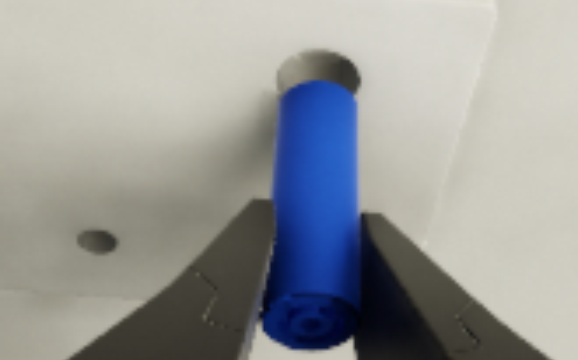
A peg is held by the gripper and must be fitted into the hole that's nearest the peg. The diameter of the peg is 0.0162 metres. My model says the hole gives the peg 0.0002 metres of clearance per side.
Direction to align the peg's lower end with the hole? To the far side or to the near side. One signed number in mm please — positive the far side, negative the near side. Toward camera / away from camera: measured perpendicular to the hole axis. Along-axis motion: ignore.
-5.7

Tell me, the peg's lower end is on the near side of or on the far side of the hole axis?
Far side
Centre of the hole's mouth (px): (317, 81)
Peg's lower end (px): (317, 108)
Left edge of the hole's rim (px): (275, 80)
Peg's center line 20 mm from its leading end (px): (315, 185)
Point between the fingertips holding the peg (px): (319, 221)
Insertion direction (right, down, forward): [-0.02, -0.60, 0.80]
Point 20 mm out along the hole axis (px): (314, 158)
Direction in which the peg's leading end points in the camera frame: [-0.03, -0.58, 0.81]
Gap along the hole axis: 1.9 mm
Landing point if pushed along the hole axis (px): (318, 101)
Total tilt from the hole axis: 1°
